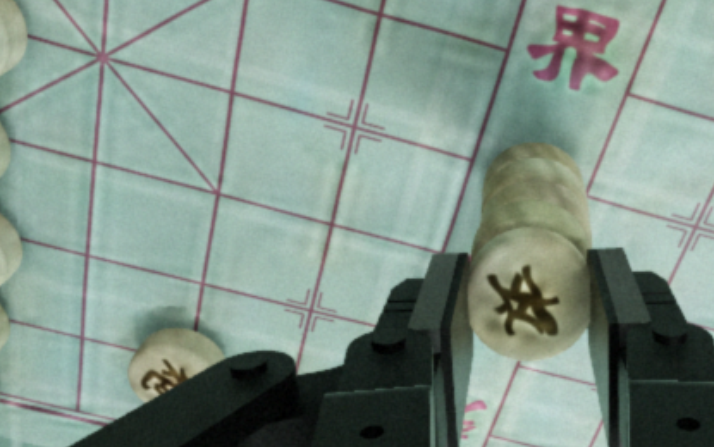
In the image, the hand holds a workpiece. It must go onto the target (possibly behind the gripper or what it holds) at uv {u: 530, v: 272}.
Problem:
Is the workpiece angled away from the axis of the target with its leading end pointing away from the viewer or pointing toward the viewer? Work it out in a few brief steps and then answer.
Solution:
If it were straight, the workpiece would be seen about 34° from end-on
It's seen about 19° from end-on
Its back end leans 34 - 19 = 15° toward the viewer, so its leading end points away from the viewer
Final answer: Away
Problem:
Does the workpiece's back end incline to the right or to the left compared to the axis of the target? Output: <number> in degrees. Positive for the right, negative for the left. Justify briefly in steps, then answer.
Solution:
Leading end at (528, 285)
10 mm back along its center line: (529, 302)
If it were straight, that would be at (528, 315)
The difference has a component of 0.6 px to the right
At about 5.27 px/mm, that's 0.6 / 5.27 = 0.1 mm
Its back end leans asin(0.1 / 10) = 1° that way, so its leading end points to the left
Final answer: +1
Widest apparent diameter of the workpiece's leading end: 124 px
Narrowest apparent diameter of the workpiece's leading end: 117 px
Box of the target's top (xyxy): [470, 220, 590, 321]
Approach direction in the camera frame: [0.02, -0.47, 0.88]
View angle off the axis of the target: 33°
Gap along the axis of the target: 4.4 mm
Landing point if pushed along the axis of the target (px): (528, 273)
